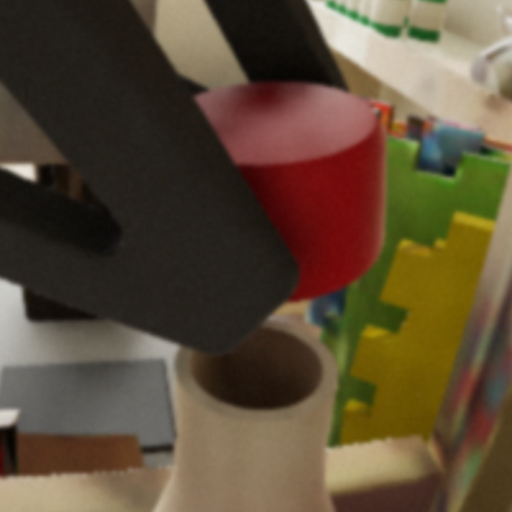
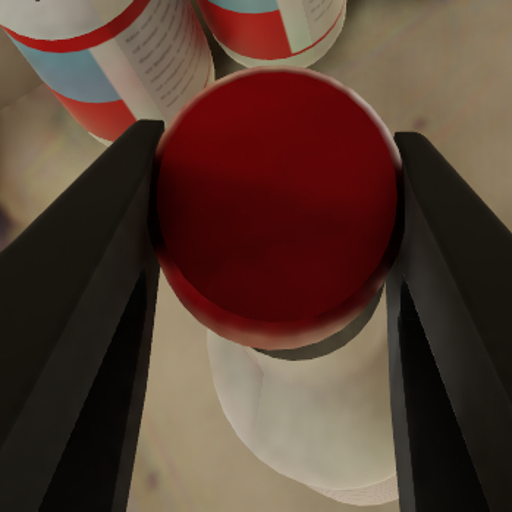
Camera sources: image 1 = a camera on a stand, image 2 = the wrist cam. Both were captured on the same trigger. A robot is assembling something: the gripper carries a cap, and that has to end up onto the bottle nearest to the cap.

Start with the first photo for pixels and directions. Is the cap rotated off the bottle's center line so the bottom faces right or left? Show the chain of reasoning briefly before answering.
Bottom at (272, 235)
10 mm back along its center line: (268, 155)
If it were straight, that would be at (281, 152)
The difference has a component of 12.1 px left
At about 9.43 px/mm, that's 12.1 / 9.43 = 1.3 mm
Its upper end leans asin(1.3 / 10) = 7° that way, so its bottom points right
=> right
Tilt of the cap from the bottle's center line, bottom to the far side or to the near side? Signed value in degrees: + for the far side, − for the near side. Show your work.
If it were straight, the cap would be seen about 63° from end-on
It's seen about 57° from end-on
Its upper end leans 63 - 57 = 6° to the near side, so its bottom points to the far side
=> 6
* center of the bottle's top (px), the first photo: (256, 364)
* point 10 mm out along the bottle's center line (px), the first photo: (262, 299)
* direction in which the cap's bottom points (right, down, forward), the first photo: [-0.03, 0.82, 0.57]
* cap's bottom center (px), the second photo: (275, 216)
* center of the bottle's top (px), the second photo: (297, 261)
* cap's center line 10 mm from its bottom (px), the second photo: (276, 198)
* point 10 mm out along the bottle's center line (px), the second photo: (287, 241)
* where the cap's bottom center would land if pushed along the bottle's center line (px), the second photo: (295, 257)
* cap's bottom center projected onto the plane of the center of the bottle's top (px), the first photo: (260, 365)
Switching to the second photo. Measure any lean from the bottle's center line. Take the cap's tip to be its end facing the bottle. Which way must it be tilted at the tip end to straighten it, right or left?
right
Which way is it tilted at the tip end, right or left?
left
